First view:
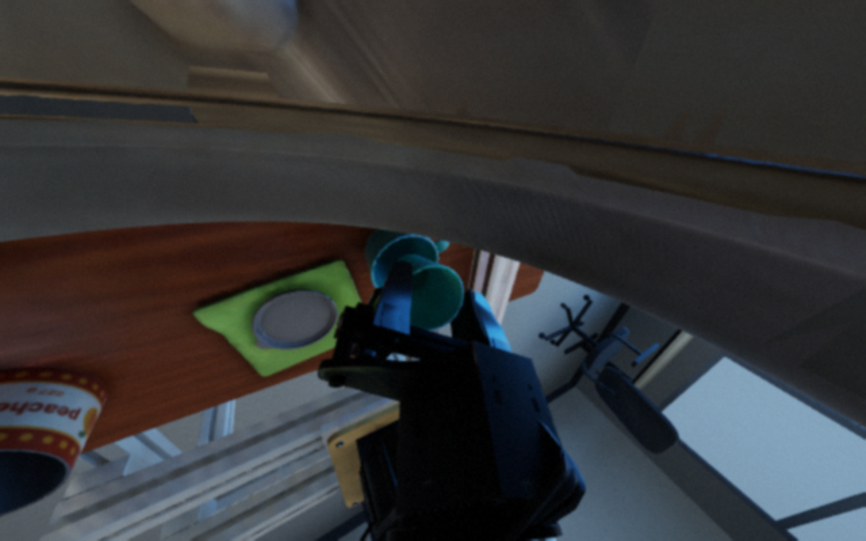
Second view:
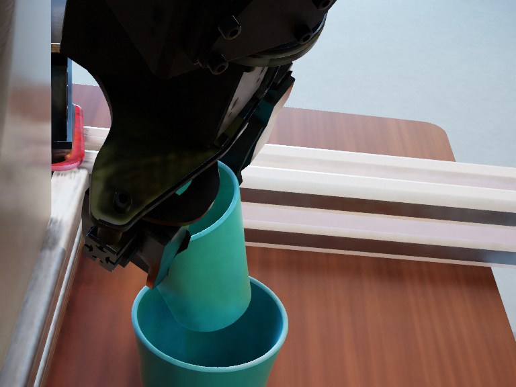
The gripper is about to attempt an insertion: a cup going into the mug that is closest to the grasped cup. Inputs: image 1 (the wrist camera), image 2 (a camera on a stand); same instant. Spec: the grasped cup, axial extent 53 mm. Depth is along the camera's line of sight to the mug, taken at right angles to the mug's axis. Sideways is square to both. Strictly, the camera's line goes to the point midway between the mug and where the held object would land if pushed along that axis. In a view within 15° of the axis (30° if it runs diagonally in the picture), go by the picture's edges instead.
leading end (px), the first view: (410, 272)
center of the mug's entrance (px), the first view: (407, 268)
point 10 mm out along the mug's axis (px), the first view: (412, 275)
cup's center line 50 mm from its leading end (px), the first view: (430, 297)
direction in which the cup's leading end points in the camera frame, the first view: [-0.32, -0.28, 0.90]
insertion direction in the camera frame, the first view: [-0.48, -0.52, 0.71]
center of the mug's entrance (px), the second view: (210, 314)
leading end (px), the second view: (211, 300)
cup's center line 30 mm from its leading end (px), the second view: (192, 245)
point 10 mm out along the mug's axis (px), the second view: (213, 293)
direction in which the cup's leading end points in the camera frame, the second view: [0.18, 0.72, 0.67]
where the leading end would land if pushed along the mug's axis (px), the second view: (210, 314)
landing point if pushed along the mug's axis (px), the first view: (406, 268)

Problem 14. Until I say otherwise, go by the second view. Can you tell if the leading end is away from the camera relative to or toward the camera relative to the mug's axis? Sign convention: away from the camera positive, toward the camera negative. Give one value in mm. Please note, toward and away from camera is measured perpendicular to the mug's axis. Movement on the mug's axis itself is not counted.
-0.3

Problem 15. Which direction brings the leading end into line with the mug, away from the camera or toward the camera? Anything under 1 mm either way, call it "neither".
neither

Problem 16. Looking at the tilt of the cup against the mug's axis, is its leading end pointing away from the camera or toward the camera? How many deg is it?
away, 11°

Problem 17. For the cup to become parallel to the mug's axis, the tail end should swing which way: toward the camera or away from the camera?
away

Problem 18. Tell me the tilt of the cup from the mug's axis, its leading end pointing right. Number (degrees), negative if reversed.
+17
